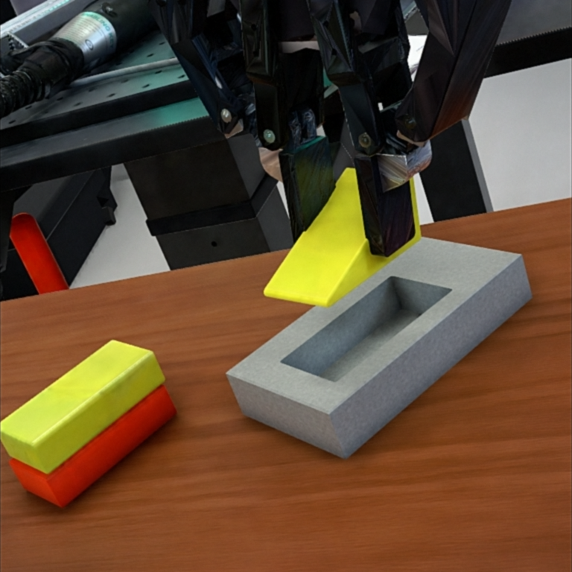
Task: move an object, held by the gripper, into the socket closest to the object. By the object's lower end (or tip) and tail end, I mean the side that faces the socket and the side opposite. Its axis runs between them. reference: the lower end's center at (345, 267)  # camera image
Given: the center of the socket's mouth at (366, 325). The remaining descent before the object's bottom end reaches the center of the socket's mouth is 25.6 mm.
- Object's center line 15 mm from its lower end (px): (338, 229)
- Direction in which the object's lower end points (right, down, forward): [0.18, 0.89, 0.41]
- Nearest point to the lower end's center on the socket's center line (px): (346, 267)
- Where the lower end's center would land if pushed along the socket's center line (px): (365, 326)
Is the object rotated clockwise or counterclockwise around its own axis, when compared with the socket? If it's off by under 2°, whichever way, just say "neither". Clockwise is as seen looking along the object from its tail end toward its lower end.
Counterclockwise
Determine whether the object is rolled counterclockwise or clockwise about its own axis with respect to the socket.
Counterclockwise
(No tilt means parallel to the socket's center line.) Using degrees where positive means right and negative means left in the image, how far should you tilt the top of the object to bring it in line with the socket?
-8°
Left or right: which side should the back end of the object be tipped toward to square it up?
Left
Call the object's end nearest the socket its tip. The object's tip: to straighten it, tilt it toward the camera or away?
Away, by 2°.
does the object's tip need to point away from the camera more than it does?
yes
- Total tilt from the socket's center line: 9°
